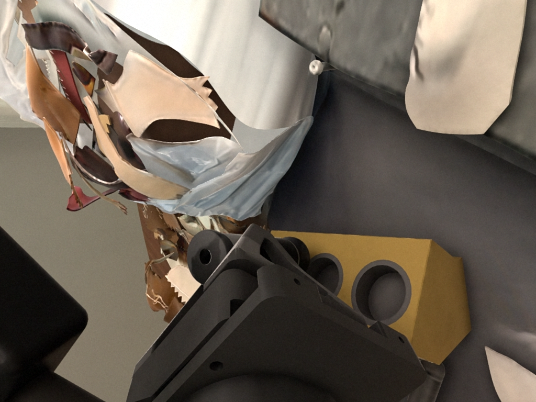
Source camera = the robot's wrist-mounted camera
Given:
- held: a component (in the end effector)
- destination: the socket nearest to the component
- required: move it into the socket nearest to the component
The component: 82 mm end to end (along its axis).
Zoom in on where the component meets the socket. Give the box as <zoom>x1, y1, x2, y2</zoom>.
<zoom>160, 100, 410, 350</zoom>
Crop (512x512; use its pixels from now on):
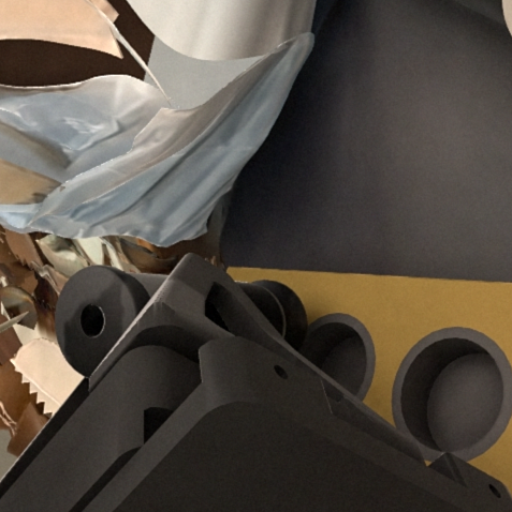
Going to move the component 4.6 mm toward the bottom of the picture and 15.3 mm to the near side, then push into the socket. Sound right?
No. Swing the component's rear end 14° toward the top of the picture and 19° to the far side, pivoting on its leading end. Then make that move, and push it straight in.
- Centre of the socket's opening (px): x=326, y=368
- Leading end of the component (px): x=271, y=324
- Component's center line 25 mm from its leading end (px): x=228, y=323
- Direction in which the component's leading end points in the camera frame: [0.58, 0.14, 0.80]
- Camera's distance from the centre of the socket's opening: 24.1 cm
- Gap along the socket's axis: 16.1 mm
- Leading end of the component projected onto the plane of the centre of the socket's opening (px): x=303, y=340
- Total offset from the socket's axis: 16.0 mm
